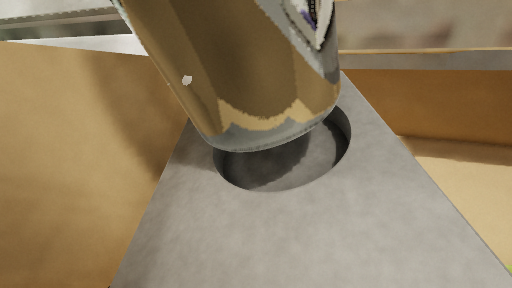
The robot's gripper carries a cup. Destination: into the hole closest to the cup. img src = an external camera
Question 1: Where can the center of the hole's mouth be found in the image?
(275, 132)

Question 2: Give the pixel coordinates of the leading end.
(269, 116)

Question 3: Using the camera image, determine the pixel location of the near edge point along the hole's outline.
(292, 188)

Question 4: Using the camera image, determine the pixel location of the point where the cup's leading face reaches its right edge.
(328, 95)

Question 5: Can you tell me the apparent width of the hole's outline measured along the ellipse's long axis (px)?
141 px

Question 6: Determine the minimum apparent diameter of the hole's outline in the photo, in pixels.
93 px

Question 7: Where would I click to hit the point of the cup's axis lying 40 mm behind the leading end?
(232, 11)

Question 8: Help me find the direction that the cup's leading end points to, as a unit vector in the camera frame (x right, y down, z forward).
[0.34, 0.78, 0.52]

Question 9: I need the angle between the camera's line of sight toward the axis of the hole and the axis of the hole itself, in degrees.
50°

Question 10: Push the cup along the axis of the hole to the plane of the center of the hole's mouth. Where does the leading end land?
(272, 127)

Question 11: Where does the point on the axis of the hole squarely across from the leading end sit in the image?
(272, 121)

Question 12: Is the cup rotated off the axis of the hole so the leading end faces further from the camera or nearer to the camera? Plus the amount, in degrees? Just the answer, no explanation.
nearer, 10°

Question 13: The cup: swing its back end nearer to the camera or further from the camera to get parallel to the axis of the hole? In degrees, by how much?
nearer, 10°

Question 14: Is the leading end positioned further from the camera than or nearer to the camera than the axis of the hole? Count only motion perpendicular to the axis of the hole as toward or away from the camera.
further

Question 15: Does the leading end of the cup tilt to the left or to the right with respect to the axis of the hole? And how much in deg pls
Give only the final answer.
right, 3°

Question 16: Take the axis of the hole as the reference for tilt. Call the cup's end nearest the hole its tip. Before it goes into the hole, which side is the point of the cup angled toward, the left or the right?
It's angled toward the right.
